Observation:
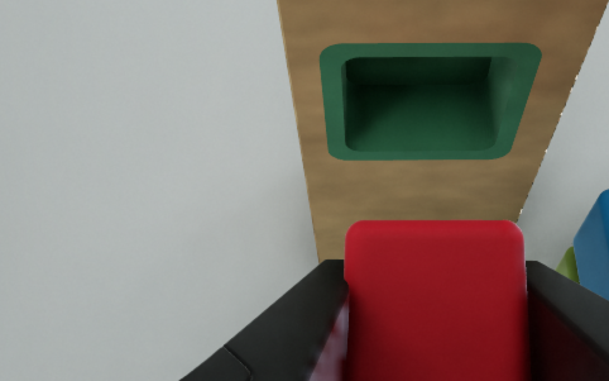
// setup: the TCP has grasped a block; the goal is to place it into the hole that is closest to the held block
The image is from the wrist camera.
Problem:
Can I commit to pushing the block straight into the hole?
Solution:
Not yet. Swing the block's tail end 2° right and 17° towards the camera, pivoting on its leading end. Move the block 3 mm away from the camera. Then push it straight in.
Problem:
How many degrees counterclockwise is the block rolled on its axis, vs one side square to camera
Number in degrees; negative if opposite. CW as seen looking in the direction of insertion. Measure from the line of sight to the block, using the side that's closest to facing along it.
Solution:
-3
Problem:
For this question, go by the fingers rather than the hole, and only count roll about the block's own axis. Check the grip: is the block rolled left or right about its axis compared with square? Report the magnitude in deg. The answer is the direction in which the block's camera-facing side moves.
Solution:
Left, 2°
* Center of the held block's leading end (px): x=429, y=229
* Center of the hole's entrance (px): x=424, y=108
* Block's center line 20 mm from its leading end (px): x=432, y=365
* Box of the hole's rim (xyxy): [340, 56, 520, 151]
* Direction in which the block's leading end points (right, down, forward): [0.00, -0.96, 0.26]
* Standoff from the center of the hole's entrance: 25 mm
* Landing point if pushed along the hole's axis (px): x=422, y=97
